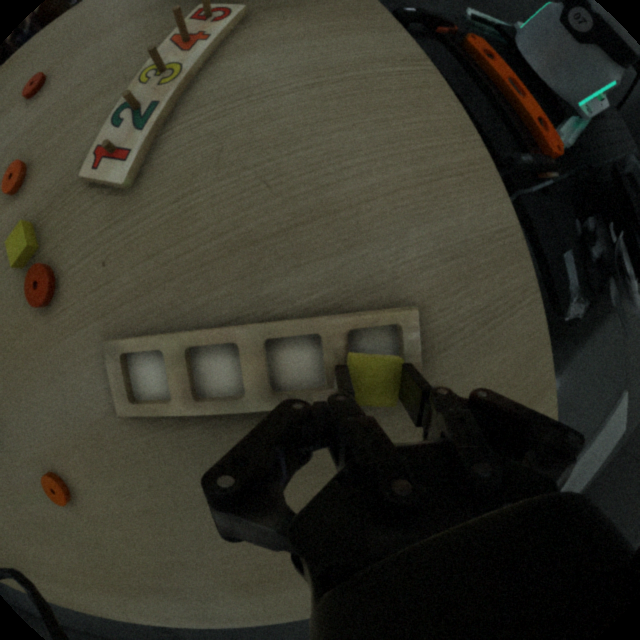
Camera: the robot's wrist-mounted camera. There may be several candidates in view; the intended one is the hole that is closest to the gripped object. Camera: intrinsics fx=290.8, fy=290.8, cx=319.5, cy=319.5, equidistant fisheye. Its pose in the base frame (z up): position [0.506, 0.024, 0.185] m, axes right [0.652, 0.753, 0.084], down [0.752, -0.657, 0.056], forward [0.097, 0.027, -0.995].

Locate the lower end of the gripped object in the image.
(370, 377)
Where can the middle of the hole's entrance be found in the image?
(377, 355)
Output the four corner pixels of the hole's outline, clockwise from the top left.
(346, 329), (402, 323), (405, 378), (351, 387)
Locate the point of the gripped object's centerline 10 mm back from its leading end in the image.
(374, 382)
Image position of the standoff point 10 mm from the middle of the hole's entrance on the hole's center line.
(382, 358)
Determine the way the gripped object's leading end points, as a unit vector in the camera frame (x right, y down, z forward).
[-0.04, -0.10, 0.99]
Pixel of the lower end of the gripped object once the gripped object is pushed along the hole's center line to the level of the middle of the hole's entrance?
(368, 375)
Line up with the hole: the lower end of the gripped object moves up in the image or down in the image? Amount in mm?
13 mm up
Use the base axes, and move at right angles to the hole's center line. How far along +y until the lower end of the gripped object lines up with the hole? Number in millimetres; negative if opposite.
+12
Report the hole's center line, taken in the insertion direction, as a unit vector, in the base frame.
[0.00, 0.00, -1.00]
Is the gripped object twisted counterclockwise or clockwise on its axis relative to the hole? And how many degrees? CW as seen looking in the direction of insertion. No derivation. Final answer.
11° clockwise
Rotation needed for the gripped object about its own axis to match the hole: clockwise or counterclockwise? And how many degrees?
11° counterclockwise
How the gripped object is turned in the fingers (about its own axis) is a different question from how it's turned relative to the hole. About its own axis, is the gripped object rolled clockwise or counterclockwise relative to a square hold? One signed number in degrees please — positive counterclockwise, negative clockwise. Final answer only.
-6
